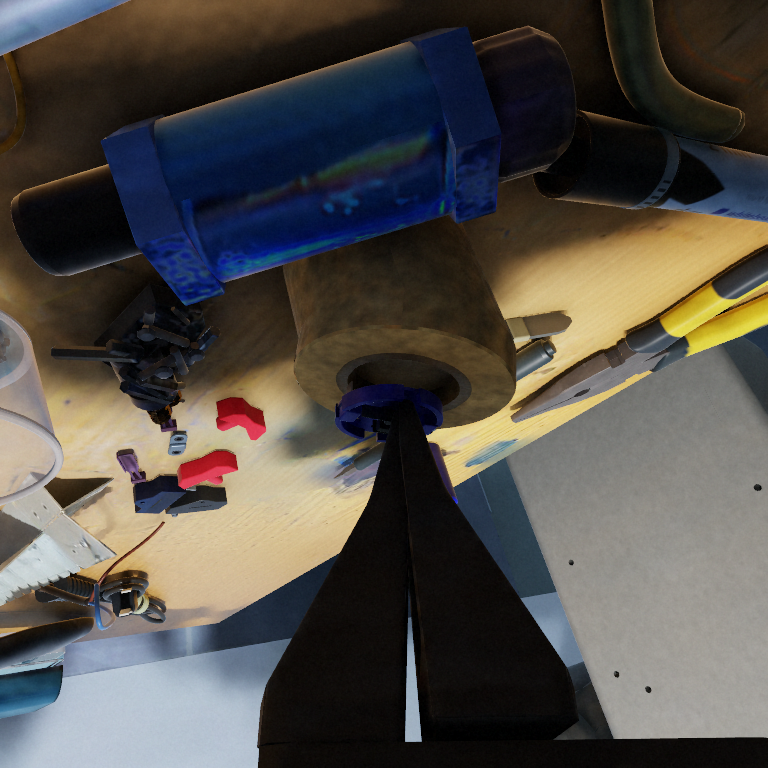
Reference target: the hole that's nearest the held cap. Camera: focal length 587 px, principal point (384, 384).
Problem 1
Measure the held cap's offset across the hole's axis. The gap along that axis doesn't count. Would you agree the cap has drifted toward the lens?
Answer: Yes

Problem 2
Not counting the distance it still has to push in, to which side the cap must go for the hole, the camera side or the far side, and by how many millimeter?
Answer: To the far side, 2.7 mm.

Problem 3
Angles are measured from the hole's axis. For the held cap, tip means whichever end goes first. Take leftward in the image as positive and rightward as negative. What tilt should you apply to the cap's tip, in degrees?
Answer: -6.3°

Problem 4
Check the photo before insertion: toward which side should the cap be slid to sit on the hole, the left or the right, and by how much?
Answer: The right, 3.7 mm
